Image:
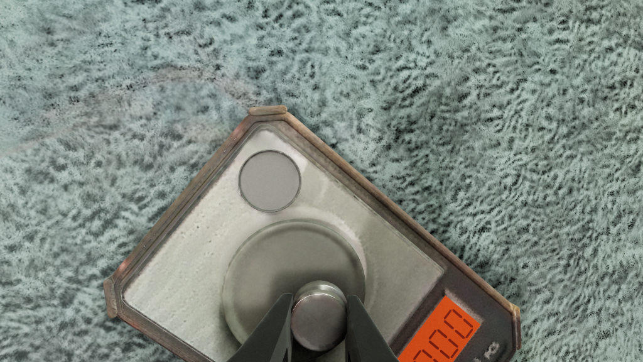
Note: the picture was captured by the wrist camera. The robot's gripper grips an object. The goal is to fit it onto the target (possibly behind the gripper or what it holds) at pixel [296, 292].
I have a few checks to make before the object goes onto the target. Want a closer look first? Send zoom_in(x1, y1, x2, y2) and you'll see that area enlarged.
zoom_in(200, 72, 490, 362)
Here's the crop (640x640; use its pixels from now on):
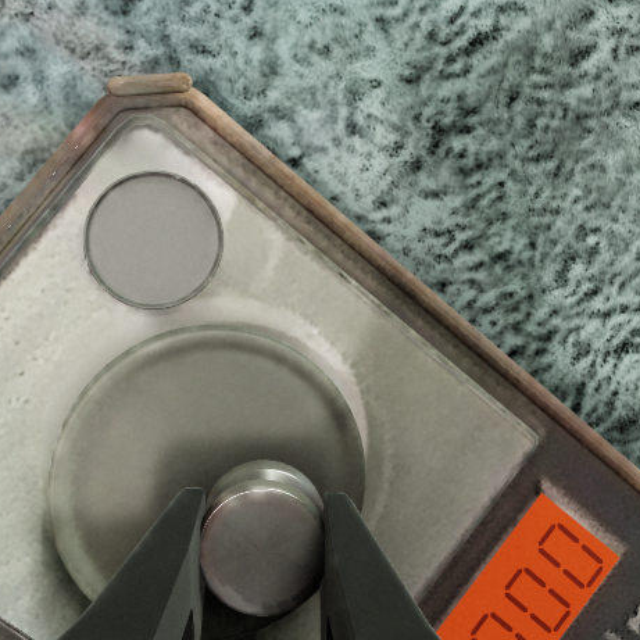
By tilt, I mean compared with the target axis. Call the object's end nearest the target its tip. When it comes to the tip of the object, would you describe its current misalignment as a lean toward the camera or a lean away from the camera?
Away
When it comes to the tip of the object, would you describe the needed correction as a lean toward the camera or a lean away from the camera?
Toward
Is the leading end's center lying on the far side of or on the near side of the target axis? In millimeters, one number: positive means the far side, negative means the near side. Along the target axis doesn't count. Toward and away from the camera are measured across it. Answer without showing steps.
5.8
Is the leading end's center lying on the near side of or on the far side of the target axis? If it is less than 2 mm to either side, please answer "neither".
far side
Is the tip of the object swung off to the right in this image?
Yes.
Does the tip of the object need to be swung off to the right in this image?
No.
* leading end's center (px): (264, 518)
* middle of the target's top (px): (212, 486)
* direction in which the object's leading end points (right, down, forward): [0.02, -0.05, 1.00]
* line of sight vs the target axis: 22 degrees
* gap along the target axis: 3.5 mm
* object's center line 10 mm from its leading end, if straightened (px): (278, 550)
